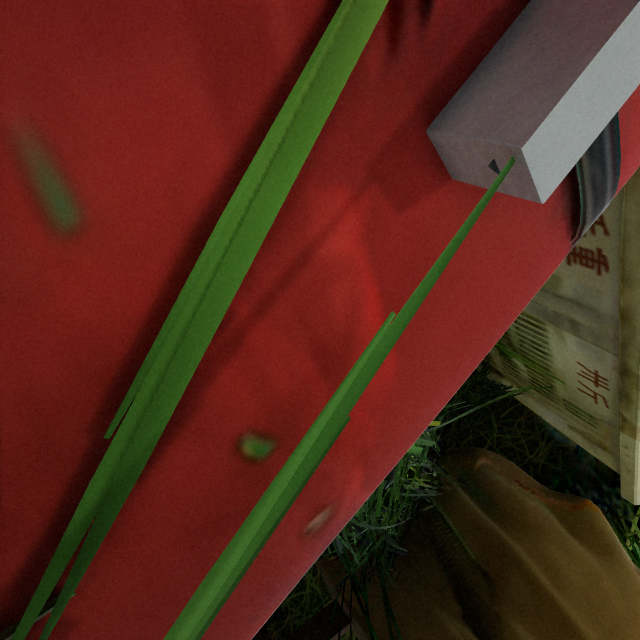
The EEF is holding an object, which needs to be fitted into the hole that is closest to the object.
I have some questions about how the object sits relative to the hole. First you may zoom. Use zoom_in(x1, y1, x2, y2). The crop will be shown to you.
zoom_in(370, 120, 550, 300)
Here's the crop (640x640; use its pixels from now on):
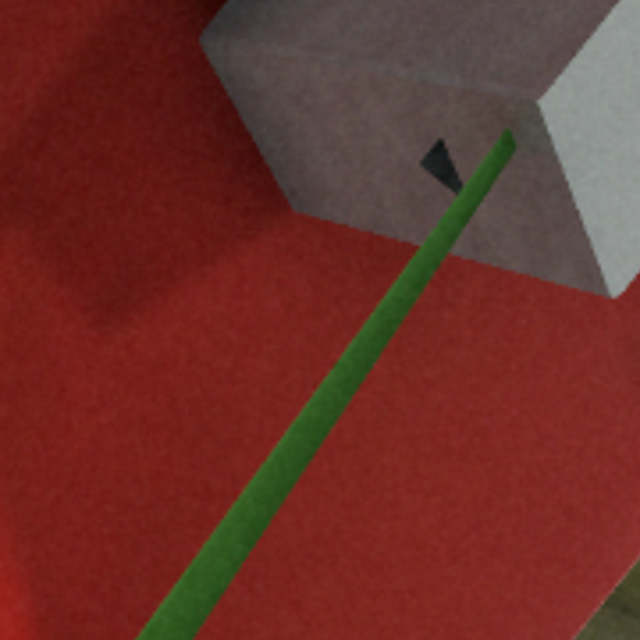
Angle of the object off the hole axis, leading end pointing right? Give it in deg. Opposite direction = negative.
-3
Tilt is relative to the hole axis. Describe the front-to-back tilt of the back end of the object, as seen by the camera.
Leaning toward the camera
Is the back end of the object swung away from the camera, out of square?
No
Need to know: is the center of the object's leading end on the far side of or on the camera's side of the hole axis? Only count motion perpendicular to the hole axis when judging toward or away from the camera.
camera's side
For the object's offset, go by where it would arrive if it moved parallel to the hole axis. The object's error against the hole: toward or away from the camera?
Toward
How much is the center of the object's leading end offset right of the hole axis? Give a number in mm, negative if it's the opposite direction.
+2
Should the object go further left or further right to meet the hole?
left
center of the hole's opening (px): (437, 168)
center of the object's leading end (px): (509, 136)
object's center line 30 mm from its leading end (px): (222, 546)
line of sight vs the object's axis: 59°
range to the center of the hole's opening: 11.7 cm
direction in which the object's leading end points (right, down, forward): [0.58, -0.81, 0.06]
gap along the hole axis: 0 mm
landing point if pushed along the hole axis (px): (514, 130)
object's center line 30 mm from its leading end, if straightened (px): (191, 534)
